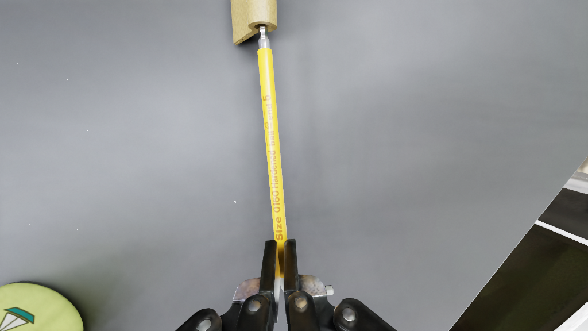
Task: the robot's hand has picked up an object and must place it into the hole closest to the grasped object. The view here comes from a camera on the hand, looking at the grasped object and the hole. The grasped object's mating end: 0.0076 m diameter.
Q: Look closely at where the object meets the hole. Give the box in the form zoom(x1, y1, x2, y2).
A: zoom(220, 0, 320, 100)
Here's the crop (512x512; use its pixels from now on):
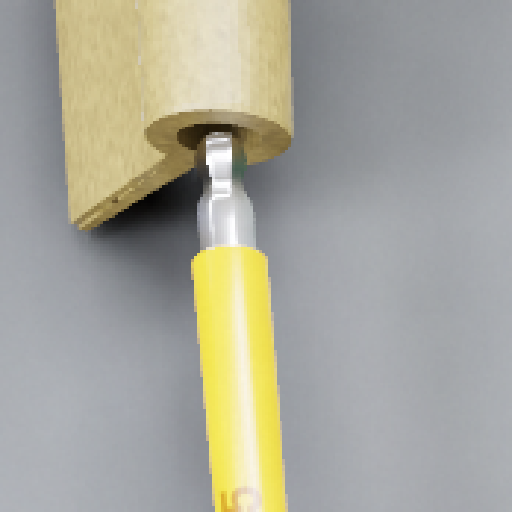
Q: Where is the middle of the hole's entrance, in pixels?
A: [218, 139]
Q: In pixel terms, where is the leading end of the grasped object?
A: [219, 139]
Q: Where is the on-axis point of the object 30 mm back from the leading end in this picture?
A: [246, 449]
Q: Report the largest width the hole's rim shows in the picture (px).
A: 86 px
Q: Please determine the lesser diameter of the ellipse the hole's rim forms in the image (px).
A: 32 px
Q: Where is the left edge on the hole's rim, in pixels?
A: [175, 137]
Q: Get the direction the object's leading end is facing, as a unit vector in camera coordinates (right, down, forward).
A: [-0.07, -0.98, -0.16]
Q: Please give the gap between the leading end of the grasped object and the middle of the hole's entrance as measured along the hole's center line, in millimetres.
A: 1.0 mm
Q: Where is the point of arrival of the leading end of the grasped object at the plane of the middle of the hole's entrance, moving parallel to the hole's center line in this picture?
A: [218, 127]
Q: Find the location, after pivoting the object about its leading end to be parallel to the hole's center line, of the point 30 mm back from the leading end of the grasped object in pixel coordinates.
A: [231, 453]
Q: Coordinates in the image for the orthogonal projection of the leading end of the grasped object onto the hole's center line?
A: [219, 150]
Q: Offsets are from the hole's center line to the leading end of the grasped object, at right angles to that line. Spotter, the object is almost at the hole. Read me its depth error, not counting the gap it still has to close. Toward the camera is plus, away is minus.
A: +3.0 mm
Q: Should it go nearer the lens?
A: No
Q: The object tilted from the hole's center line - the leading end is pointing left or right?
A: left
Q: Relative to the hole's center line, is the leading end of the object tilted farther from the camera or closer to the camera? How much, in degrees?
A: farther, 5°
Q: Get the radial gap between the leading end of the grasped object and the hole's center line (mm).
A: 3.0 mm
